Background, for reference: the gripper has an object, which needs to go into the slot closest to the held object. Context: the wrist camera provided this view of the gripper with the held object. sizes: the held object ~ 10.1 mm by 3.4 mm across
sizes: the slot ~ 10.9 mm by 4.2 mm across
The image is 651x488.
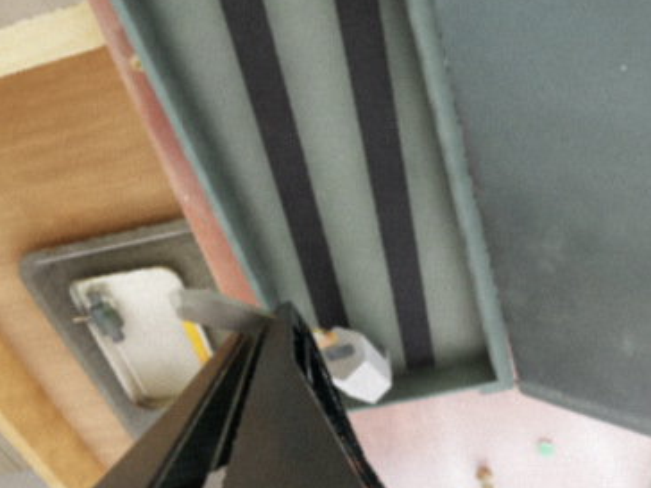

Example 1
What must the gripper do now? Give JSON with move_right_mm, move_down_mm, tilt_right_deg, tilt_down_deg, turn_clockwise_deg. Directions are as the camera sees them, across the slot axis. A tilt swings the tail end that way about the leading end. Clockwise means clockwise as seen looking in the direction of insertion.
{"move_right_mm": 5.0, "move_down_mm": 3.8, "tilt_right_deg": -3, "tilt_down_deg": -13, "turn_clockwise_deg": 7}
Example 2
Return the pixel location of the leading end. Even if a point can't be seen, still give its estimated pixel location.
(324, 342)
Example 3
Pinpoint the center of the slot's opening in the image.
(339, 352)
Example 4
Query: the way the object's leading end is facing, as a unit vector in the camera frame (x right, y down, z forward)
[0.26, 0.30, 0.92]
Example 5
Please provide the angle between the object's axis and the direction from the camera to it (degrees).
18°
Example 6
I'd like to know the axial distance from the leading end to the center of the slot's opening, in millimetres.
1.3 mm
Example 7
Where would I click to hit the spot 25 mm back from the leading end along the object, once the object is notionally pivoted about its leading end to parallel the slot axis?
(294, 317)
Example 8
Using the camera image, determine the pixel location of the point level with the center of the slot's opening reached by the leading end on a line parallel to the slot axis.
(325, 343)
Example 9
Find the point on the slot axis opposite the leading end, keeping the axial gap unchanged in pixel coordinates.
(338, 351)
